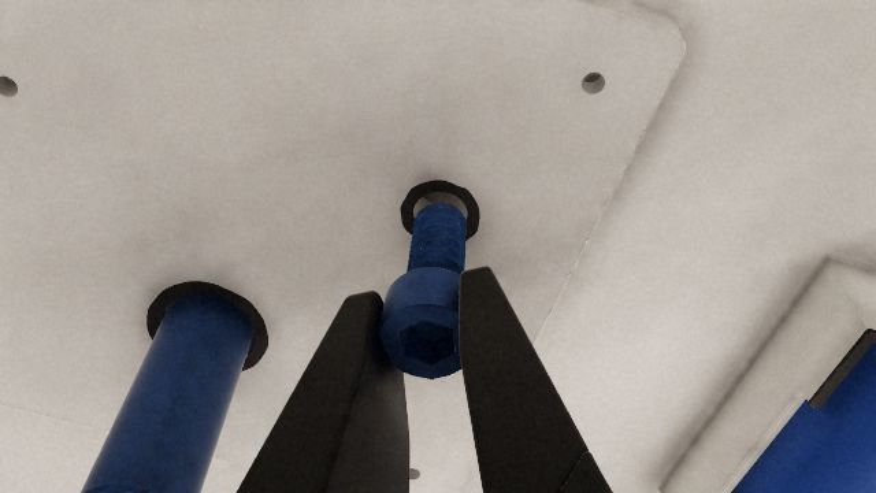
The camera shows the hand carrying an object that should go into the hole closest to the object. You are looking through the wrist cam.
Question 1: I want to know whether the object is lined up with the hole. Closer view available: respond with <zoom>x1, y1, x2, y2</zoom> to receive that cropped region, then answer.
<zoom>320, 110, 590, 380</zoom>
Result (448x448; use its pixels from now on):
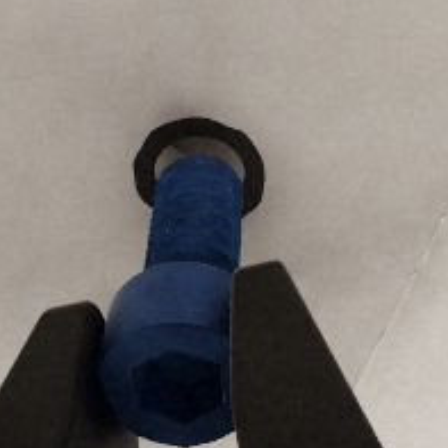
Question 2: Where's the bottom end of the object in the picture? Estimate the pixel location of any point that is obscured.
[199, 189]
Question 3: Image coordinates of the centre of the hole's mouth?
[199, 175]
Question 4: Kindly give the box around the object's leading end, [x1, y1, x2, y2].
[156, 151, 242, 225]
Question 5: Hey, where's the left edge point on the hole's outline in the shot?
[153, 171]
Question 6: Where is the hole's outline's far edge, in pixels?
[196, 212]
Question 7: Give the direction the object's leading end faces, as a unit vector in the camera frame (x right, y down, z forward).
[0.06, -0.56, 0.82]
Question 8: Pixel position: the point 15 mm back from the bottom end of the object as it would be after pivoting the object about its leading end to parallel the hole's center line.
[191, 285]
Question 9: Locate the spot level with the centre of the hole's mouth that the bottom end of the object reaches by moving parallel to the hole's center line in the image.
[201, 162]
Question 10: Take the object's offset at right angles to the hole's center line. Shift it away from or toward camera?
Away
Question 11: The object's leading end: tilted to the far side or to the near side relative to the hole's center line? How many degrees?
0 degrees
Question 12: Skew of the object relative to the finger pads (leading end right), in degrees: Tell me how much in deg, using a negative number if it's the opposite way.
1
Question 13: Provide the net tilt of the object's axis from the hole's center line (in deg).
1
